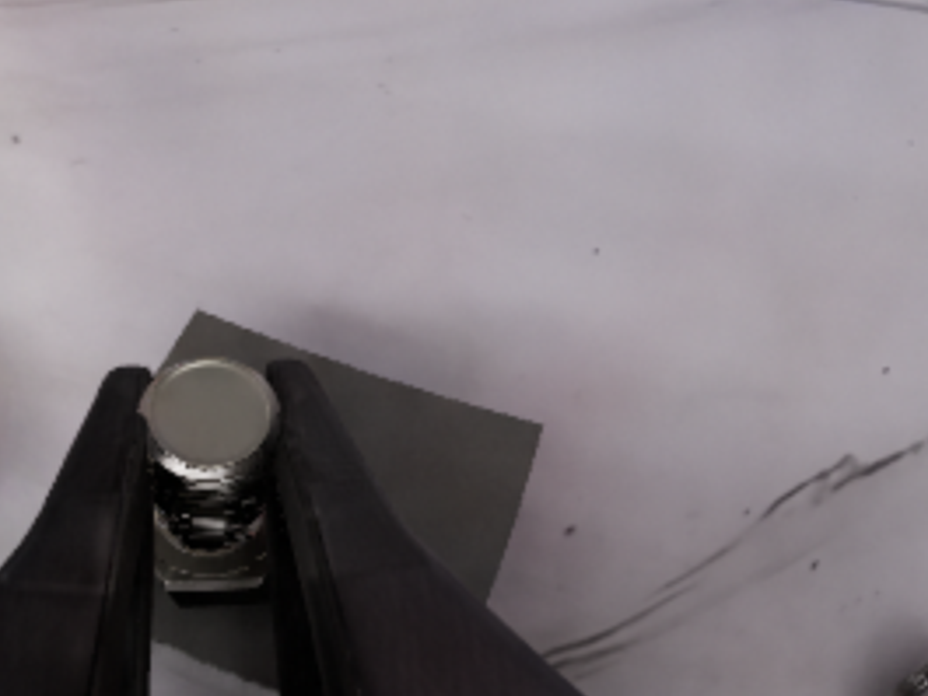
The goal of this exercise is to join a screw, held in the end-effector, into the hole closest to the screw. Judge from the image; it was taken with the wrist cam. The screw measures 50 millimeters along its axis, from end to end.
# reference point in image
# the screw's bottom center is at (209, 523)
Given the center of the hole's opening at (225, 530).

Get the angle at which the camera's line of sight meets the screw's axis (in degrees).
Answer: 14
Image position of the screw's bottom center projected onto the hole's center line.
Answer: (225, 522)
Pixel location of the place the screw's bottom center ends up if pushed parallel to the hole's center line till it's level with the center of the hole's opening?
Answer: (209, 530)
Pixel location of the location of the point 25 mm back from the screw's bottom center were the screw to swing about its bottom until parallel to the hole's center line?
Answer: (206, 468)
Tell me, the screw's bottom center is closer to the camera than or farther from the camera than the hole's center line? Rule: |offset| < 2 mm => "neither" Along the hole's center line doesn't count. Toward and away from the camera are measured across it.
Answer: neither
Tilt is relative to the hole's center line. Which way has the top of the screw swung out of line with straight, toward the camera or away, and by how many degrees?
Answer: Toward the camera, 4°
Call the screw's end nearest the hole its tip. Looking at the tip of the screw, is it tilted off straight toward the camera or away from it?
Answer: Away
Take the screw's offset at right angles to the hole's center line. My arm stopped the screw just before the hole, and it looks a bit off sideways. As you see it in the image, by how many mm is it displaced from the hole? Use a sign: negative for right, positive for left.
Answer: +2.4 mm
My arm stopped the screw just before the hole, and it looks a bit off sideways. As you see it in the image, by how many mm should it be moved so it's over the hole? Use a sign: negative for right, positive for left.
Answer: -2.4 mm
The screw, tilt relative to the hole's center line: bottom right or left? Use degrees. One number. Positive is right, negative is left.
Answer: -1
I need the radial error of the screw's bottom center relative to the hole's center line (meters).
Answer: 0.0024
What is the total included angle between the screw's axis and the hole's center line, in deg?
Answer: 4
